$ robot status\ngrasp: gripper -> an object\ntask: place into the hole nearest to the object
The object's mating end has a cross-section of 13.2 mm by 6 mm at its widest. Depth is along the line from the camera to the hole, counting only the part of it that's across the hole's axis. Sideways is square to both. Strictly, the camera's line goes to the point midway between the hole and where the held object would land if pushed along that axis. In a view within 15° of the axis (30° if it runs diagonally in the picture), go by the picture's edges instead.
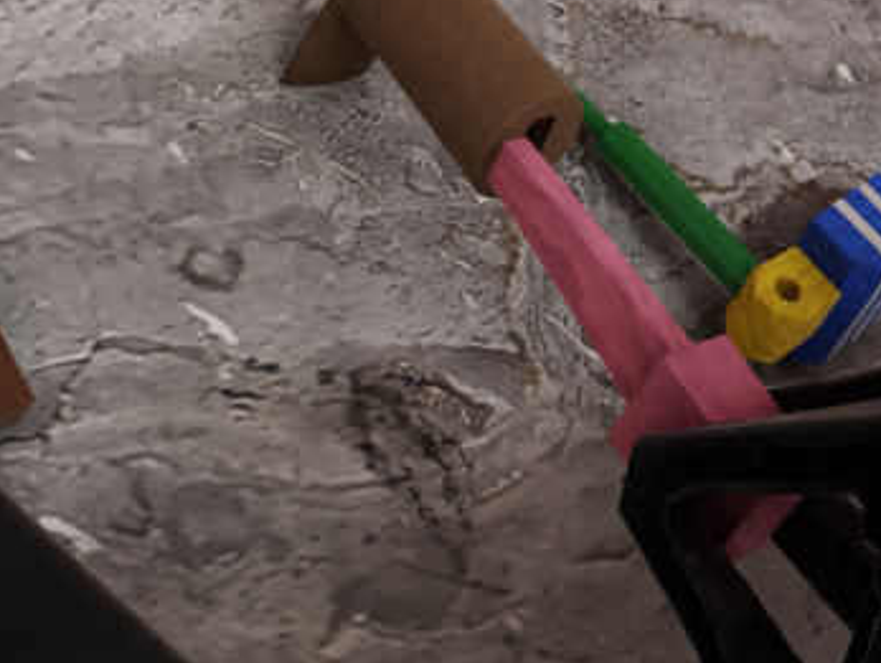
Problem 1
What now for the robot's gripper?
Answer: Twist the object 2° anticlockwise, as seen from its back end. Move the object 5 mm toward the top of the picture and 5 mm away from the viewer. Then push it straight in.
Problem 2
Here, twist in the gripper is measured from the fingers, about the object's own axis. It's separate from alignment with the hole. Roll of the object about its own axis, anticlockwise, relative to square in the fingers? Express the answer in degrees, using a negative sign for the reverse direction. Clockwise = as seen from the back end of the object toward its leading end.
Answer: 0
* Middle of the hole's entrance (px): [530, 147]
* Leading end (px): [505, 156]
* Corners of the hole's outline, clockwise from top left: [531, 121], [558, 114], [529, 172], [502, 179]
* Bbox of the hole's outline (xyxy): [502, 114, 558, 179]
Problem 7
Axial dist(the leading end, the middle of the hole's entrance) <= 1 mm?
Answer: Yes
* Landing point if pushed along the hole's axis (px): [504, 155]
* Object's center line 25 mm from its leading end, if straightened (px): [571, 246]
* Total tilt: 2°
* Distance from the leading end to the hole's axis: 7 mm
